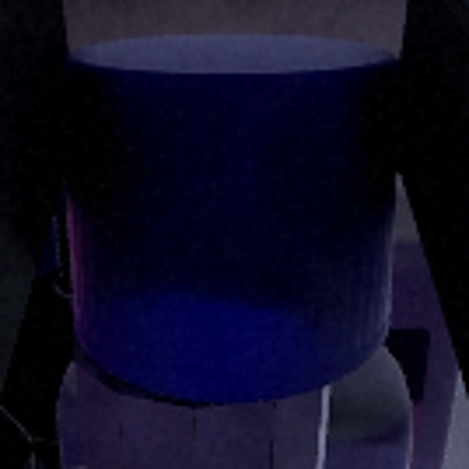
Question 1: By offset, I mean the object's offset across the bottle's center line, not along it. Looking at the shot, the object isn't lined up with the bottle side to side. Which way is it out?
Right

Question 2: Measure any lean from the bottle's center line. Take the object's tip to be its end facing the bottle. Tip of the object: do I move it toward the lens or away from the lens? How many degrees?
Toward the lens, 4°
